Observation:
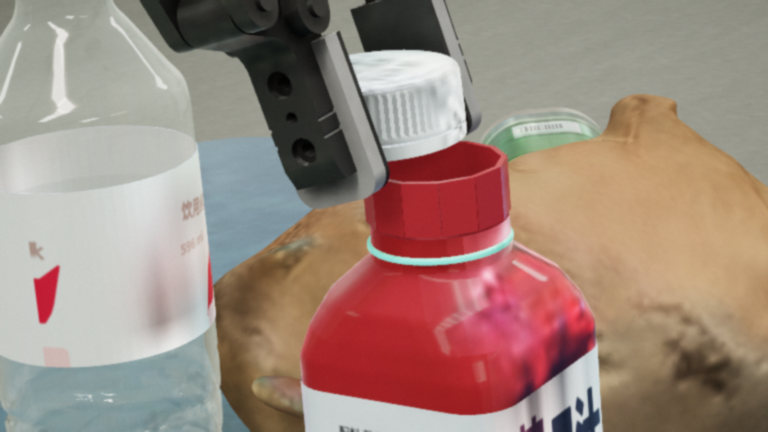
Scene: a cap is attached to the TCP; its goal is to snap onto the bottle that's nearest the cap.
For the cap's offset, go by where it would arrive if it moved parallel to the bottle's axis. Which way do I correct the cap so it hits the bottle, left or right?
right
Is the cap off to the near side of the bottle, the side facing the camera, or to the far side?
far
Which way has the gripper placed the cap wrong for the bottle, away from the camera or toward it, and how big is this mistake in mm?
Away from the camera, 4.1 mm.
